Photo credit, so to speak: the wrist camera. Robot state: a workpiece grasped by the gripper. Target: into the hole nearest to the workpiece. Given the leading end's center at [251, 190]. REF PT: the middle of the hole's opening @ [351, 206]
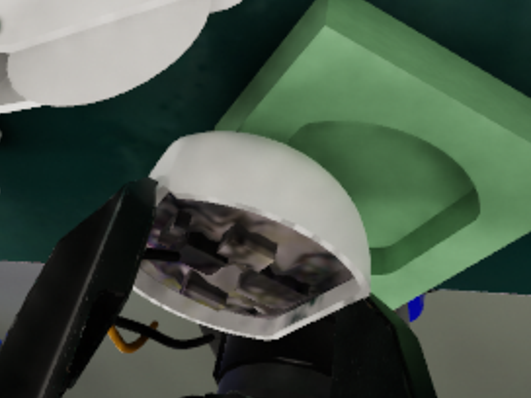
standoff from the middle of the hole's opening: 5.9 mm
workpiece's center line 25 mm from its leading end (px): [230, 264]
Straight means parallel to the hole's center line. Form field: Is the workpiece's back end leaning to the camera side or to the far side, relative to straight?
The back end leans 4.4° to the far side.
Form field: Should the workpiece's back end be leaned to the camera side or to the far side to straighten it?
The back end should be leaned 4.4° to the camera side.
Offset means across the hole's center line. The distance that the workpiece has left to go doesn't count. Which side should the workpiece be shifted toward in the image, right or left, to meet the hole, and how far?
Right, 33.6 mm
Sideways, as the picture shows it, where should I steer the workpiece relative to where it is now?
Further right
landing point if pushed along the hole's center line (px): [254, 175]
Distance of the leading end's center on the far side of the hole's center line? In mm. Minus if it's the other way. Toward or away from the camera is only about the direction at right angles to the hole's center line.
-8.2
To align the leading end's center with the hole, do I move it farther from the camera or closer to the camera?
farther
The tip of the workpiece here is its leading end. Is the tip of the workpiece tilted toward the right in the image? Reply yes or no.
yes
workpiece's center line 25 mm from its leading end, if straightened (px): [234, 262]
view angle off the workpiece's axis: 59.1°
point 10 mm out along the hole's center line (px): [350, 233]
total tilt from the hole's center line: 5.3°
